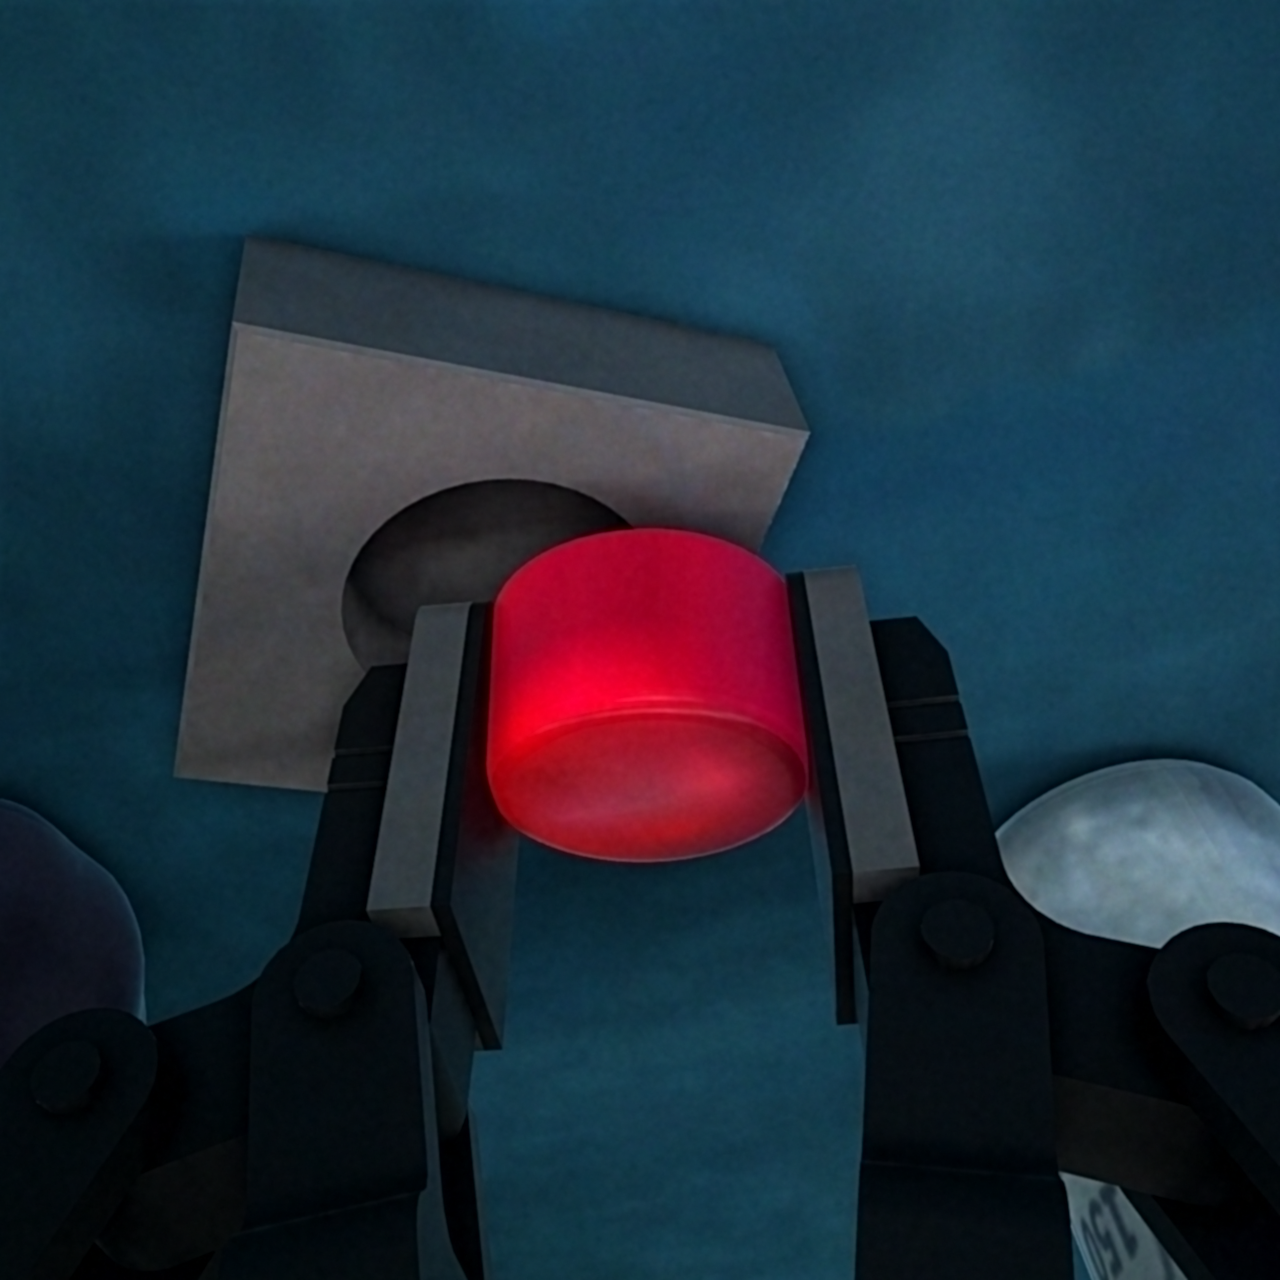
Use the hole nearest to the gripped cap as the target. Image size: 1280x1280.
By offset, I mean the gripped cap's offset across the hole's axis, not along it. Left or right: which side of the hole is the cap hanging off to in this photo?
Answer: right
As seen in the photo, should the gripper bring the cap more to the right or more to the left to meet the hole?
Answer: It should bring it more to the left.
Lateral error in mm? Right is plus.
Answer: 13.6 mm
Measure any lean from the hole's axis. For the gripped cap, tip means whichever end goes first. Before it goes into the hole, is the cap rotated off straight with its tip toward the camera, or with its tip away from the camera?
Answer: It's rotated with its tip toward the camera.
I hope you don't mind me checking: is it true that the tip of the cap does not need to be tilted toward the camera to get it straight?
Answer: Yes
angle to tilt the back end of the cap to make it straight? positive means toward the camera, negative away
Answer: +13°
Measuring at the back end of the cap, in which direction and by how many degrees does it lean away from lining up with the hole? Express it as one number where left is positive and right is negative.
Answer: +8°
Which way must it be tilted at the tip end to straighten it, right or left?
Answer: left
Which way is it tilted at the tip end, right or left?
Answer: right
